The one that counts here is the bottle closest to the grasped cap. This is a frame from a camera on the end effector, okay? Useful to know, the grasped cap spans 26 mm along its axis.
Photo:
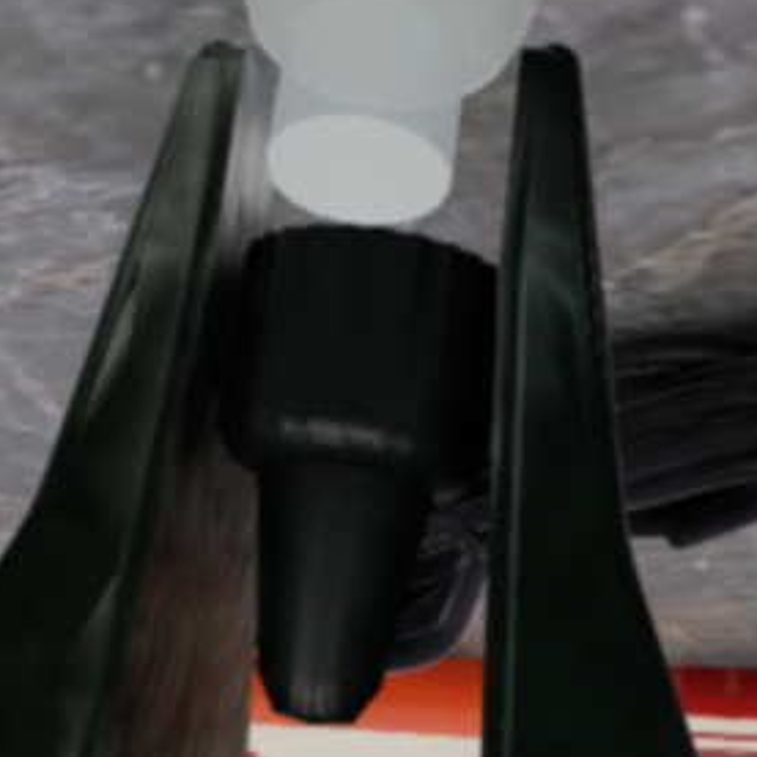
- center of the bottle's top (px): (357, 172)
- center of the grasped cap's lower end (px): (376, 269)
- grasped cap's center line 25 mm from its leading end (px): (314, 708)
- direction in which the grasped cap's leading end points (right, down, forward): [0.14, -0.95, 0.29]
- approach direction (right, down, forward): [0.14, -0.85, 0.51]
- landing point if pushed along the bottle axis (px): (395, 143)

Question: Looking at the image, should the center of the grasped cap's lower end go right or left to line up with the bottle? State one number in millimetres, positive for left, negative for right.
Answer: 2.0

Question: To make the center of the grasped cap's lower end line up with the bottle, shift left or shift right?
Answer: left

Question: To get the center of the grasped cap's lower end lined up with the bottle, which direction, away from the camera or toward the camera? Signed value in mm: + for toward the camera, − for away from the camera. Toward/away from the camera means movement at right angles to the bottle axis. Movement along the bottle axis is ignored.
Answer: -3.6

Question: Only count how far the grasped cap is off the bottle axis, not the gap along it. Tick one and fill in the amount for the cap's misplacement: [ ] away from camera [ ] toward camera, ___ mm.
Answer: Toward camera, 3.6 mm

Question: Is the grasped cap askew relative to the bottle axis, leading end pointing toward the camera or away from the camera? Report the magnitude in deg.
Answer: toward, 14 degrees
